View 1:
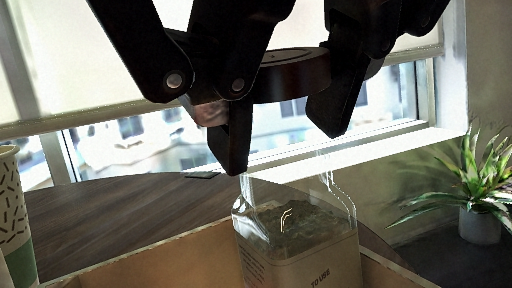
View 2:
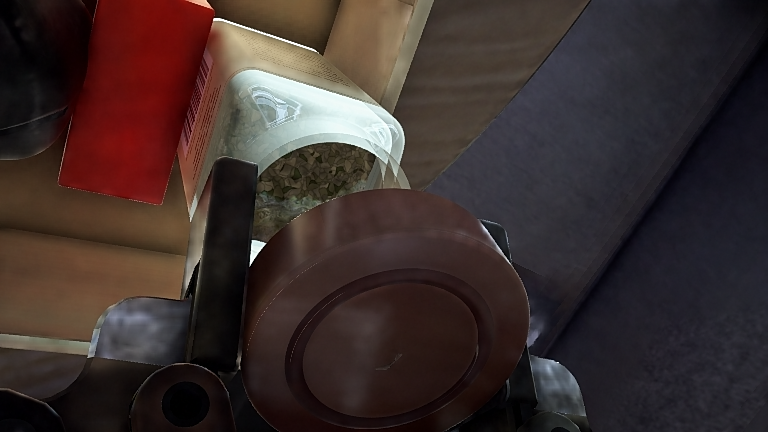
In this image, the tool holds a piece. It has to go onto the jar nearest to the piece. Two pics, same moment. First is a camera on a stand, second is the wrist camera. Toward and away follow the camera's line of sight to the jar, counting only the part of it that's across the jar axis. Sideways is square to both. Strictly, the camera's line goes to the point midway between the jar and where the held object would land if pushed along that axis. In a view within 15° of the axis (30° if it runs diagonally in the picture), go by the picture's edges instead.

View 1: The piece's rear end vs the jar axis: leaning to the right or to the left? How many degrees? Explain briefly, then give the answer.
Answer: Leading end at (274, 88)
10 mm back along its center line: (271, 62)
If it were straight, that would be at (270, 62)
The difference has a component of 0.6 px to the right
At about 2.59 px/mm, that's 0.6 / 2.59 = 0.2 mm
Its rear end leans asin(0.2 / 10) = 1° that way, so its leading end points to the left
So: 1 deg right

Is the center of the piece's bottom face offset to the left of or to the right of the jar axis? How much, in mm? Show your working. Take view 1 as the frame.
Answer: Leading end at (274, 88), jar at (283, 161)
Gap along the axis ≈ 30.3 mm
Pushed straight on, it lands at (284, 160)
Its miss has a component of 1.8 px to the right
Scale that way ≈ 2.42 px/mm
Offset = 1.8 / 2.42 = 0.7 mm
So: 0.7 mm right

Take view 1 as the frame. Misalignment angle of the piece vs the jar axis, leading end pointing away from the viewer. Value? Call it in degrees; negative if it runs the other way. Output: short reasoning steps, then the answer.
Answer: If it were straight, the piece would be seen about 85° from end-on
It's seen about 77° from end-on
Its rear end leans 85 - 77 = 8° toward the viewer, so its leading end points away from the viewer
So: +8

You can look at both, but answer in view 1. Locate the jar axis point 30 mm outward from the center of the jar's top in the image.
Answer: (272, 89)

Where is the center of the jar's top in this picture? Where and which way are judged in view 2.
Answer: (324, 223)

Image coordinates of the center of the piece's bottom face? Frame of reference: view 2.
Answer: (374, 303)

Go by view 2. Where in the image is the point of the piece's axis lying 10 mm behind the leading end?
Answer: (388, 344)

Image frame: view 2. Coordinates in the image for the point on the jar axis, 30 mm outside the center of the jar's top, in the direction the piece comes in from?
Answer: (370, 300)

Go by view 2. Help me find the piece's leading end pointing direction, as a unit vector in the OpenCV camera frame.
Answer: [-0.23, -0.52, 0.82]

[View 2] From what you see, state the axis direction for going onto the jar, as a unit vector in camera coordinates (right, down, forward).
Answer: [-0.33, -0.41, 0.85]

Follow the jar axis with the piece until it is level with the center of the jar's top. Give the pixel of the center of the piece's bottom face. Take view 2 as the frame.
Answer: (327, 225)

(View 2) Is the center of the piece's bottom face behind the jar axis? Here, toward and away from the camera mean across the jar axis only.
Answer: Yes

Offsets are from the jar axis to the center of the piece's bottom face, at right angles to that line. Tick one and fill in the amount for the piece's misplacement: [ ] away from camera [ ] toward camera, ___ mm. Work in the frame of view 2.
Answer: Away from camera, 0.7 mm
